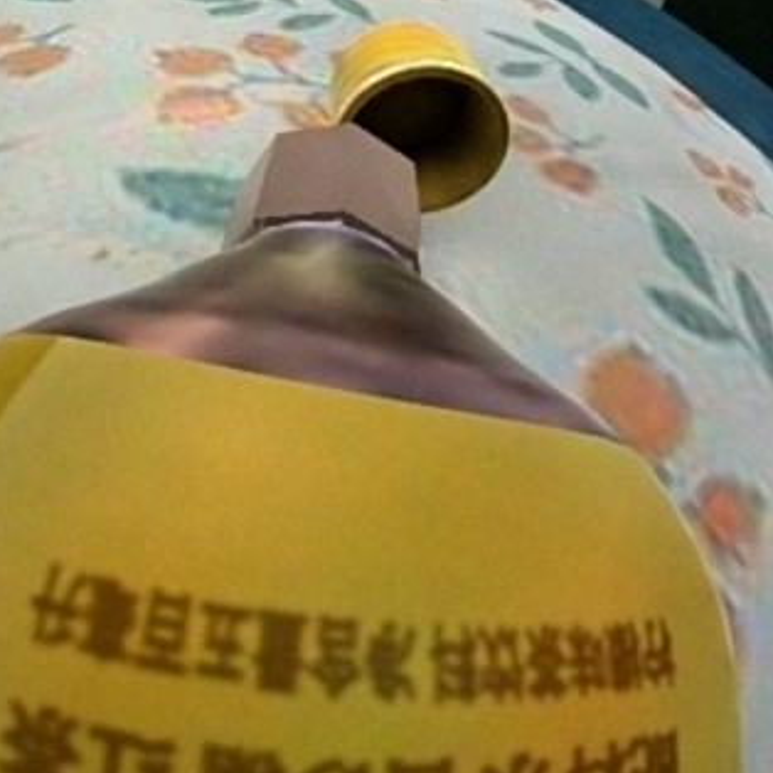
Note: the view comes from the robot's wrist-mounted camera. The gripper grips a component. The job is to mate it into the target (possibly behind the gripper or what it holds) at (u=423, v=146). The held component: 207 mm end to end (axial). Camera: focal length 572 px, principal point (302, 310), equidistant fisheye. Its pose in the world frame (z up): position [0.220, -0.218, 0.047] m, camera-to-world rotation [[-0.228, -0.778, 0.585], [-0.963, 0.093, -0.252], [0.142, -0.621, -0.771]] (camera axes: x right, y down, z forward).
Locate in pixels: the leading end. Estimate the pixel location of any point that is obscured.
(332, 200)
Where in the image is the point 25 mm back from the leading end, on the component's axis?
(314, 333)
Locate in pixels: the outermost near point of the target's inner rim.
(411, 77)
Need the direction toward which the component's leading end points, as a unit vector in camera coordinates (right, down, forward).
[0.12, -0.75, 0.65]
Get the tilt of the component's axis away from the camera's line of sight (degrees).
38
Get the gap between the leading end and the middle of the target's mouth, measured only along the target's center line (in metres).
0.018
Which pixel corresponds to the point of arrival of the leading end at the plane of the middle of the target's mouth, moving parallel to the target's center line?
(325, 133)
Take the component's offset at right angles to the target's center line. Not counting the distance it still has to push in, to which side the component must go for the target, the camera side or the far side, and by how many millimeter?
To the far side, 7 mm.
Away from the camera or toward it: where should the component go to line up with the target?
Away from it
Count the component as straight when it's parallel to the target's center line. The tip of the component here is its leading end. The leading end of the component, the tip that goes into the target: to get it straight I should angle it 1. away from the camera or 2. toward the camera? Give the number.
2
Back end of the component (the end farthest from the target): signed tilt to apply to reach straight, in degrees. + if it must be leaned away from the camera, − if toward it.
4°
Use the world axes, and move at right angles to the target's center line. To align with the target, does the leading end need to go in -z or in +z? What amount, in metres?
0.000 m
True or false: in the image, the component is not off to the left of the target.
False
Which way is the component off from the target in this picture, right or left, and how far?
Left, 16 mm
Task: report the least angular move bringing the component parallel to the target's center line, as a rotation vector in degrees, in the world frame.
[0, -1, 9]
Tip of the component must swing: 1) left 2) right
1
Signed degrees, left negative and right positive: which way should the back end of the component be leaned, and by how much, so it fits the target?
+8°
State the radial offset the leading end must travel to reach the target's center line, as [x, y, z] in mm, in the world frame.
[-3.5, -17.2, -0.1]
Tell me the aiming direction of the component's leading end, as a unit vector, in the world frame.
[0.94, -0.35, -0.02]
